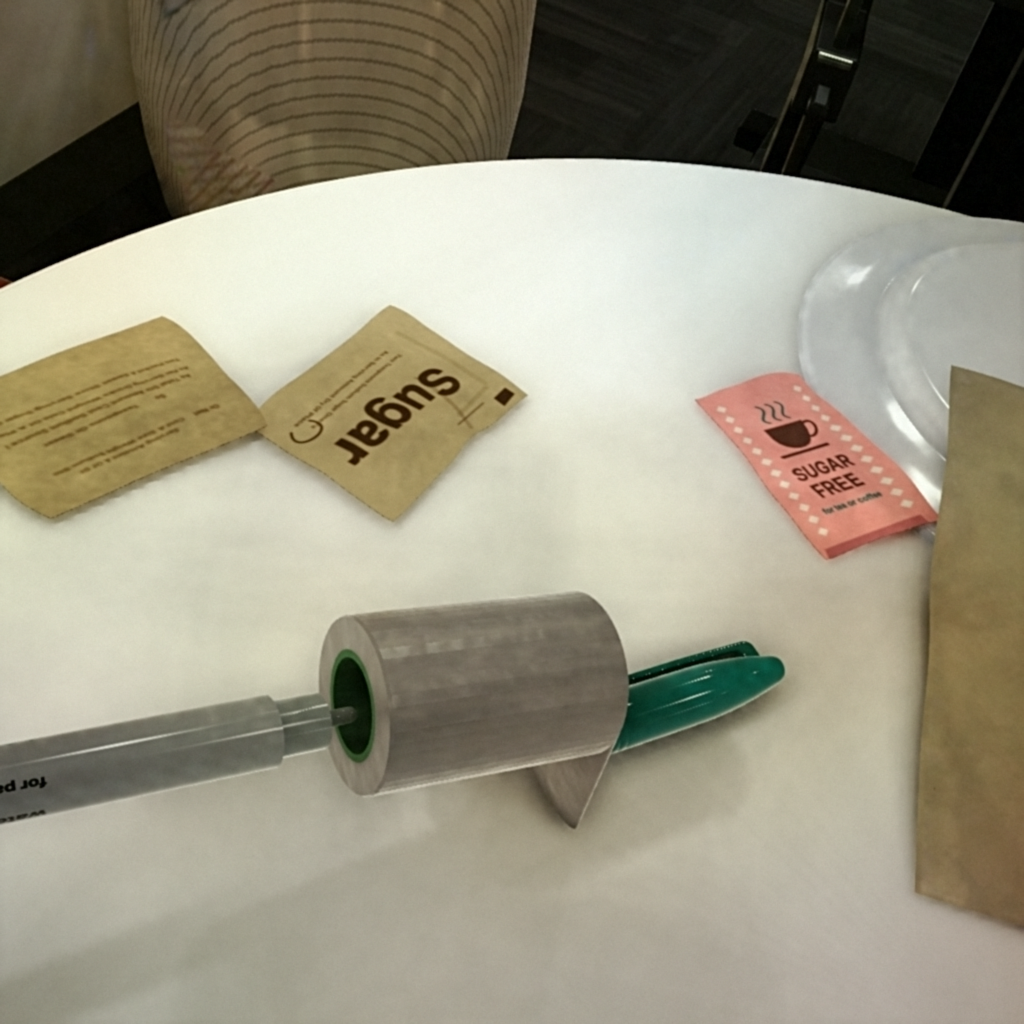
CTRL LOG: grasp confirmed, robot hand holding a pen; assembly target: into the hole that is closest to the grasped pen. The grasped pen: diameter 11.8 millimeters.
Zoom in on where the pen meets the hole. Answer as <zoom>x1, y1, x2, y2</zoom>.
<zoom>40, 530, 410, 900</zoom>
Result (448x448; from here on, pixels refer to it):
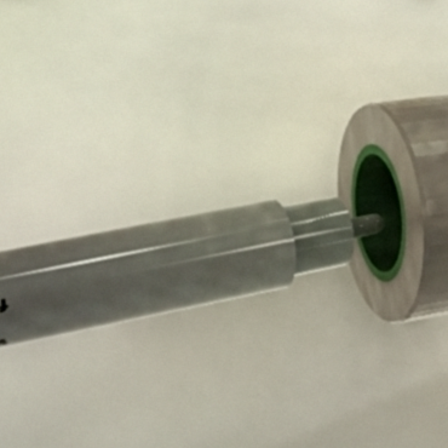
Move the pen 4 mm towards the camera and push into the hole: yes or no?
No. That move goes the wrong way. Swing the pen's tail end 3° up in the image, pivoting on its leading end. Move the pen 4 mm away from the camera. Then guide it straight in.
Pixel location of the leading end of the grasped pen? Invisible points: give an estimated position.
[383, 221]
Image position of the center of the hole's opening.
[377, 212]
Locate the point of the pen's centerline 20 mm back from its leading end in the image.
[245, 249]
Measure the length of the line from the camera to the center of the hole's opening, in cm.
21.0 cm
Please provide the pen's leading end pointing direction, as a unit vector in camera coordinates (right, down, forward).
[0.84, -0.09, 0.54]
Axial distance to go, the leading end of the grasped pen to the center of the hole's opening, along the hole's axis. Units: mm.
1 mm
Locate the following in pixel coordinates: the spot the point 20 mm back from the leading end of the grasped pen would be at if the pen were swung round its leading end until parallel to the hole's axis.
[243, 243]
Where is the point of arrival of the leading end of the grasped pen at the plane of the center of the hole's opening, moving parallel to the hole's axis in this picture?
[389, 221]
